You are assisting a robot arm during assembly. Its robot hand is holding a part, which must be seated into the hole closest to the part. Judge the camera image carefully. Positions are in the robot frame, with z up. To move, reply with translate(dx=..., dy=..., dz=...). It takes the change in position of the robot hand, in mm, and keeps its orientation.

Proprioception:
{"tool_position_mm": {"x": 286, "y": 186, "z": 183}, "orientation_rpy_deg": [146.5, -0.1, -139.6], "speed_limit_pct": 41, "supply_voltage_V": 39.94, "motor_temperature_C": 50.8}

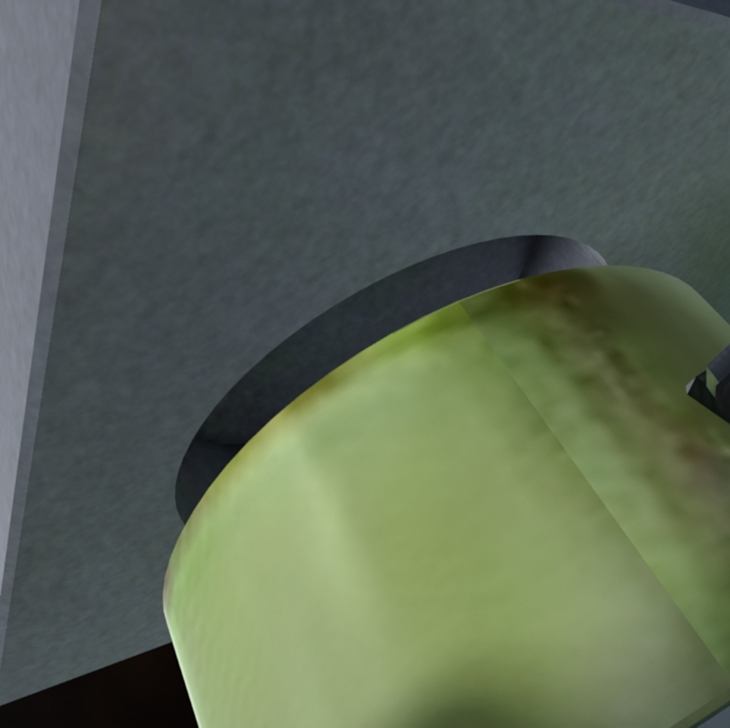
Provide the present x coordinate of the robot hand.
286 mm
